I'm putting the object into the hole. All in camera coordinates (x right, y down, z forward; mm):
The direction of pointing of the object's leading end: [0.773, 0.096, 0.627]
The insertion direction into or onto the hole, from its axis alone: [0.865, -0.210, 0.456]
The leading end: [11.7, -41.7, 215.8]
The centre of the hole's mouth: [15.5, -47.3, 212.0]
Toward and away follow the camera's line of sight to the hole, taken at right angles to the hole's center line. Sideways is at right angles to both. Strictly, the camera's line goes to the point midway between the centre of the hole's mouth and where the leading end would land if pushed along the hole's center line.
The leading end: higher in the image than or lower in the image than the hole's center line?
lower
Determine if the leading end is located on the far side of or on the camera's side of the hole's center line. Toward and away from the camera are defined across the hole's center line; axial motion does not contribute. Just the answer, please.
far side
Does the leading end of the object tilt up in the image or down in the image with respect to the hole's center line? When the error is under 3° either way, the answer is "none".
down
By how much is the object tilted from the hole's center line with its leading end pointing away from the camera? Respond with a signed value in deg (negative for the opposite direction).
10
